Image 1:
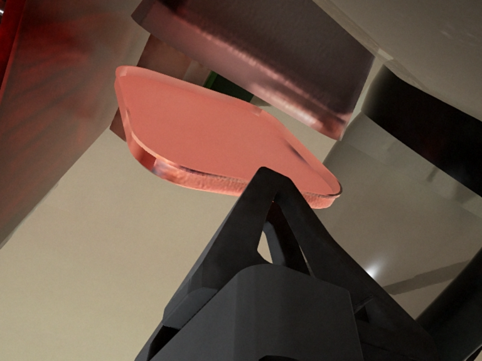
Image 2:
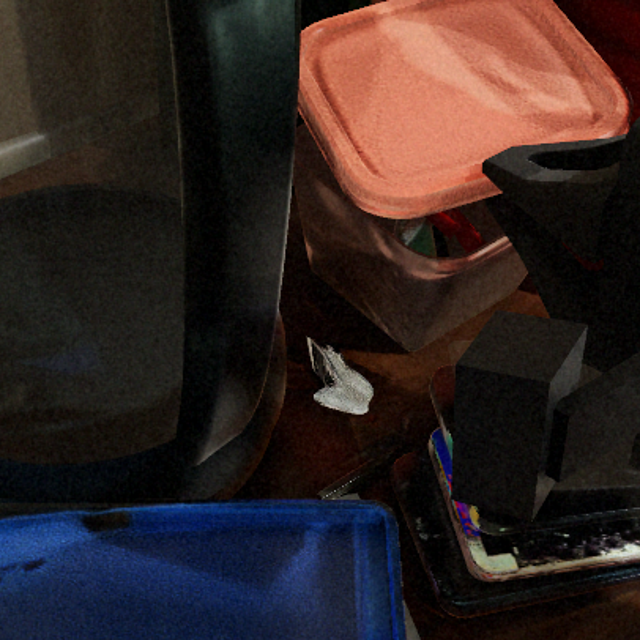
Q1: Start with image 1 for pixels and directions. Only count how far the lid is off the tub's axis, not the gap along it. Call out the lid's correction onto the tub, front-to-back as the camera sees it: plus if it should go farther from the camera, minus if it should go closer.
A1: +3 mm

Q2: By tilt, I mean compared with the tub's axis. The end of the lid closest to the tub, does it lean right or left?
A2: It leans left.

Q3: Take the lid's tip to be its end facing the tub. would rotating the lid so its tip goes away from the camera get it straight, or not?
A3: yes

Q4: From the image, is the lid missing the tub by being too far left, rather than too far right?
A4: No
